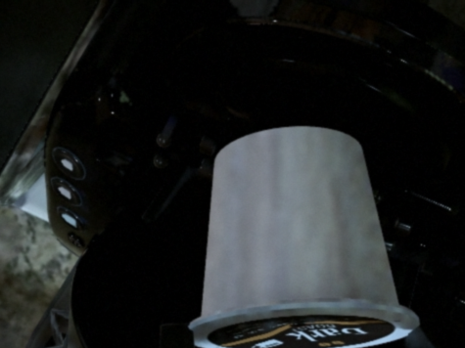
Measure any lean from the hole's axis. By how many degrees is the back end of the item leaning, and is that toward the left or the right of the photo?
26°, toward the right.

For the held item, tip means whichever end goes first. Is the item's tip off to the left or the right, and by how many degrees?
The left, 26°

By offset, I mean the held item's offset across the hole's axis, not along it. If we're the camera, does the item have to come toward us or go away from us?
away from us

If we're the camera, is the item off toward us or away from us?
toward us

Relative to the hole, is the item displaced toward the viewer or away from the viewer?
Toward the viewer

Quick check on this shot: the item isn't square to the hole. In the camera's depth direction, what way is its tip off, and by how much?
Away from the camera, 4°

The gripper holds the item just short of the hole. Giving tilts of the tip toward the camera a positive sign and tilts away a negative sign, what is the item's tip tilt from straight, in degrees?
-4°

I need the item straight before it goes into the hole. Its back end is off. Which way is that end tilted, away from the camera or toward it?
Toward the camera.

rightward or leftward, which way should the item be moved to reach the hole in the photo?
rightward
